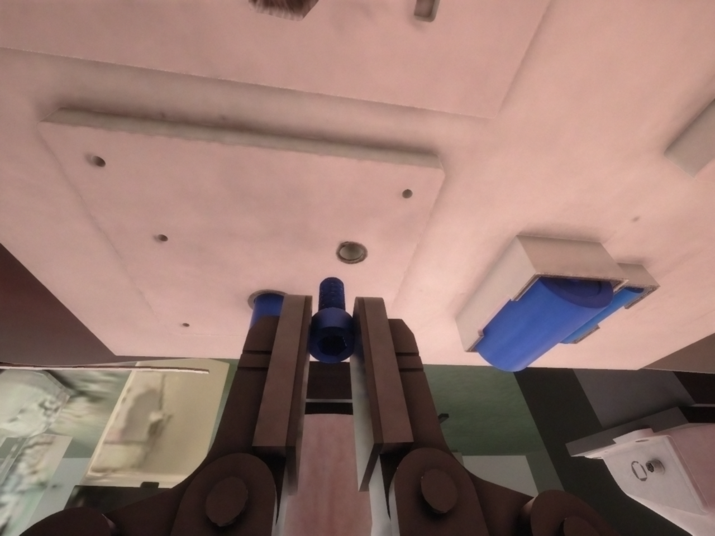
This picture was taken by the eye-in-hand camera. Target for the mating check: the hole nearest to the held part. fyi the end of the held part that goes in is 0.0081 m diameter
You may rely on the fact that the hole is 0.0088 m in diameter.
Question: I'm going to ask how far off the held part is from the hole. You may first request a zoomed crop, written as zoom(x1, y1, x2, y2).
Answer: zoom(220, 190, 410, 380)
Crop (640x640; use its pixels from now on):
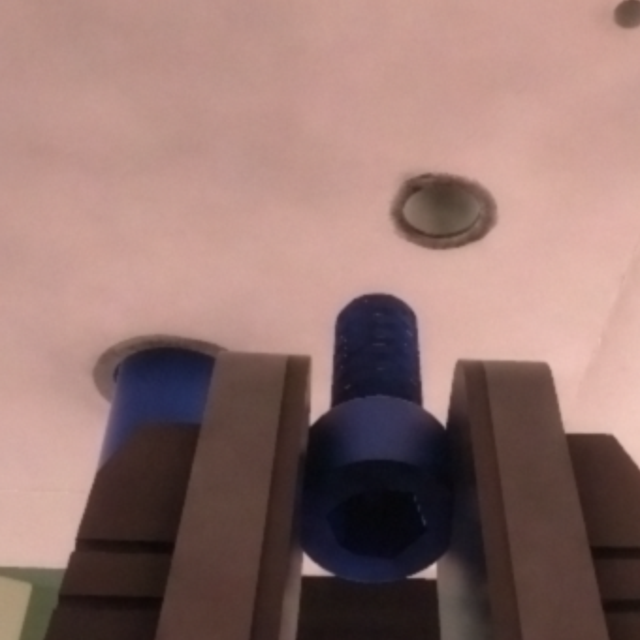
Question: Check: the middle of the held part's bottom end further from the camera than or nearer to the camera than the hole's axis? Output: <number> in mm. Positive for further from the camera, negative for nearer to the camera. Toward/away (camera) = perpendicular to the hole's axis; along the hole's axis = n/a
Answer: -4
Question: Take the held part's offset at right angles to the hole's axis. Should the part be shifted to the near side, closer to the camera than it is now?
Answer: No
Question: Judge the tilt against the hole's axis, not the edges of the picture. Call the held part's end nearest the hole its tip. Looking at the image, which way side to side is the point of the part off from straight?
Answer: Left
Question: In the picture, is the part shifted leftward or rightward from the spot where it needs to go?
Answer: It's shifted leftward.
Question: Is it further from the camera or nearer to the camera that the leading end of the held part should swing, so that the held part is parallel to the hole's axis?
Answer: Nearer
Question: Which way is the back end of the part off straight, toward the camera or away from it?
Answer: Toward the camera, by 20°.
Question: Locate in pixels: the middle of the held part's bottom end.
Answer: (376,325)
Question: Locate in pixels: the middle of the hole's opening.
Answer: (441,212)
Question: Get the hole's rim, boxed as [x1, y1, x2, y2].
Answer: [403, 185, 479, 238]
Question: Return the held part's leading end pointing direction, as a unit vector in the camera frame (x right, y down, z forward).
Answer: [-0.08, -0.48, 0.87]
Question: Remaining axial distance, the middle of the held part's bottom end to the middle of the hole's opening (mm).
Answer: 19 mm
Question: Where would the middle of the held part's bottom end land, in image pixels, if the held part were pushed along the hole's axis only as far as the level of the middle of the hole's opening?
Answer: (379,190)
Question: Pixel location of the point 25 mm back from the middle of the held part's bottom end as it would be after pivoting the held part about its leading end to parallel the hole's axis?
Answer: (370,563)
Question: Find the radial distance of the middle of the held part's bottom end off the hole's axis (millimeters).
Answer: 8 mm
